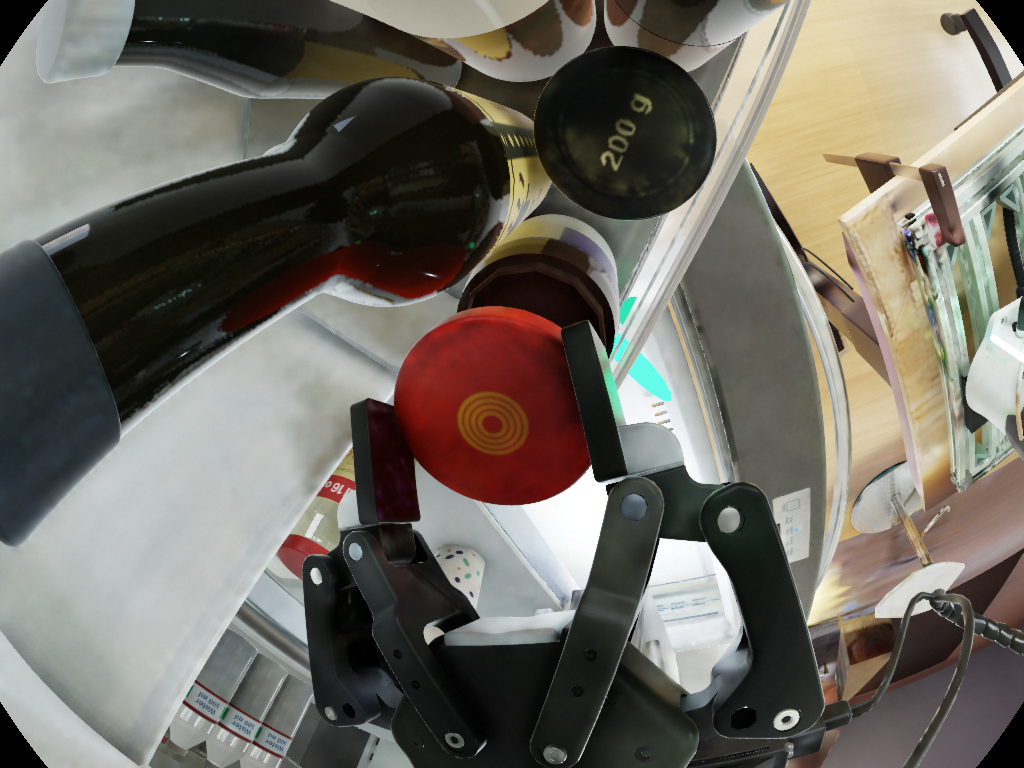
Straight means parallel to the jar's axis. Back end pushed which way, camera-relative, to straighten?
Away from the camera.
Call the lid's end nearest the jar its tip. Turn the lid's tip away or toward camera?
toward
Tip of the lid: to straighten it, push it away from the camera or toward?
Toward
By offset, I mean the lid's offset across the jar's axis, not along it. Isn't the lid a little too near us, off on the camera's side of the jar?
No
